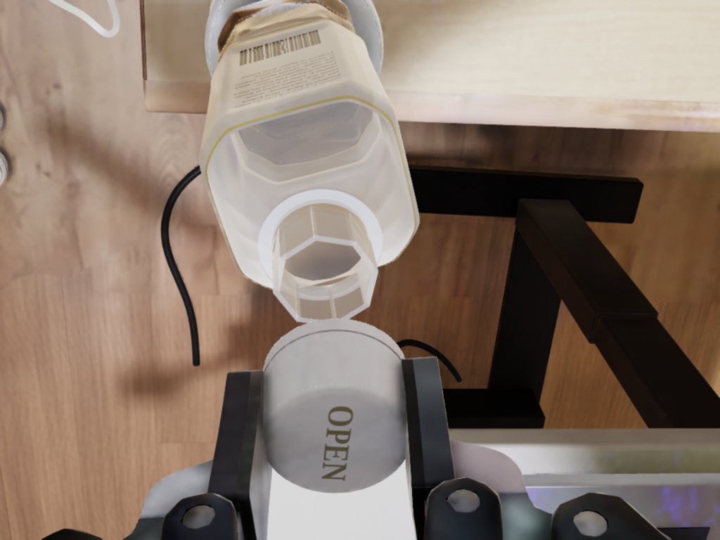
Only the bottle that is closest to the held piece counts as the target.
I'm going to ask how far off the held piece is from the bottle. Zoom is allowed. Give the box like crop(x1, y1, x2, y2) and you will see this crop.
crop(170, 120, 550, 500)
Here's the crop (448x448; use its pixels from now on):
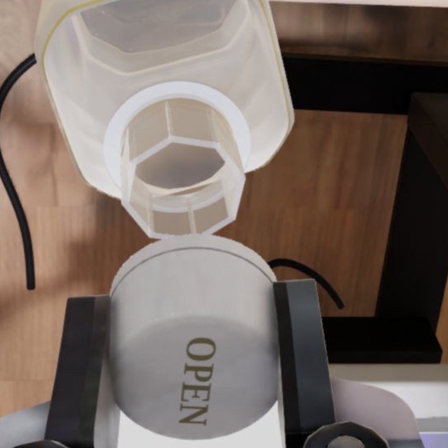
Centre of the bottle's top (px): (183, 191)
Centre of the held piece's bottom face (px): (194, 301)
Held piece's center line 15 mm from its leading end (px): (195, 358)
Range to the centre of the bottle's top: 20.9 cm
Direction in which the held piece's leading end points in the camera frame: [-0.04, -0.55, 0.84]
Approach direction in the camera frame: [-0.10, -0.47, 0.88]

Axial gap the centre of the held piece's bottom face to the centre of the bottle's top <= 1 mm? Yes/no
No
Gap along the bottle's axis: 29.7 mm
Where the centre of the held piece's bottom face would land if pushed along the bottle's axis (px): (183, 219)
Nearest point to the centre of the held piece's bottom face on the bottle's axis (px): (194, 271)

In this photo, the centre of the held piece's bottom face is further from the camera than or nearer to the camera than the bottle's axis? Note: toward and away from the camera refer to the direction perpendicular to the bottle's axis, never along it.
Further

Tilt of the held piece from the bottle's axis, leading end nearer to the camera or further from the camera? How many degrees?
Nearer, 5°

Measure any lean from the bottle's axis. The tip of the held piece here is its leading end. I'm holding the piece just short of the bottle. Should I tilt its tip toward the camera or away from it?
Away from the camera.
